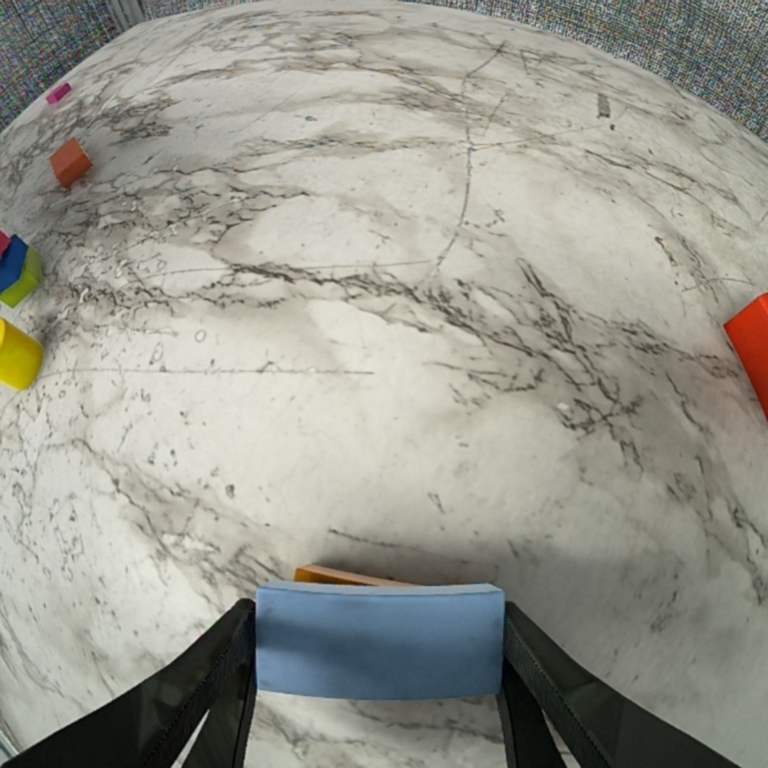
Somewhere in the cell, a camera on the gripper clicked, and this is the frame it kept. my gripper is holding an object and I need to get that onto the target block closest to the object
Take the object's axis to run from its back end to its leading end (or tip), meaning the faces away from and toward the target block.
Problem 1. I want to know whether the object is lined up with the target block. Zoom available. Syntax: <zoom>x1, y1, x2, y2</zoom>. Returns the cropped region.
<zoom>150, 388, 530, 768</zoom>
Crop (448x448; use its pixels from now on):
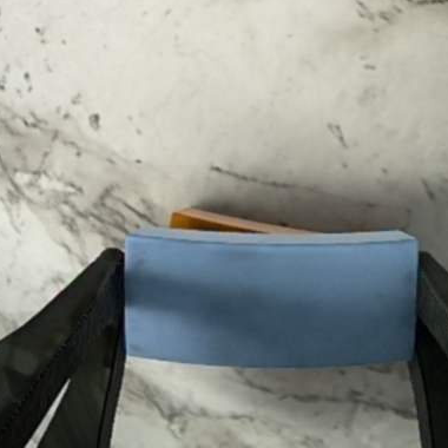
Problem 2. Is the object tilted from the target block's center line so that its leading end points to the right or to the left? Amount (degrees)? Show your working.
Leading end at (270, 290)
10 mm back along its center line: (270, 303)
If it were straight, that would be at (267, 303)
The difference has a component of 3.1 px to the right
At about 4.8 px/mm, that's 3.1 / 4.8 = 0.6 mm
Its back end leans asin(0.6 / 10) = 3° that way, so its leading end points to the left
Answer: left, 3°
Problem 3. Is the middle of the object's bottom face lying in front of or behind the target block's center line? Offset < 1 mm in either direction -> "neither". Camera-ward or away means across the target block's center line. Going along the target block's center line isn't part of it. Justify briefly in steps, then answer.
Leading end at (270, 290), target block at (274, 288)
Gap along the axis ≈ 7.8 mm
Pushed straight on, it lands at (272, 282)
Its miss has a component of 5.7 px toward the viewer
Scale that way ≈ 3.69 px/mm
Offset = 5.7 / 3.69 = 1.5 mm
Answer: in front
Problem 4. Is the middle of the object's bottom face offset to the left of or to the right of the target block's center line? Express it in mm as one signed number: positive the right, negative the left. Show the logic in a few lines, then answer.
Leading end at (270, 290), target block at (274, 288)
Gap along the axis ≈ 7.8 mm
Pushed straight on, it lands at (272, 282)
Its miss has a component of 2.6 px to the left
Scale that way ≈ 4.08 px/mm
Offset = 2.6 / 4.08 = 0.6 mm
Answer: -0.6
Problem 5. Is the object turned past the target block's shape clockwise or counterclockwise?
counterclockwise
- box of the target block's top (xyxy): [152, 210, 400, 352]
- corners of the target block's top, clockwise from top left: (170, 210), (400, 249), (378, 352), (152, 312)
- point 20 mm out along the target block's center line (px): (268, 313)
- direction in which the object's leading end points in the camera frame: [-0.01, 0.35, 0.94]
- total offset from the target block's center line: 1.7 mm
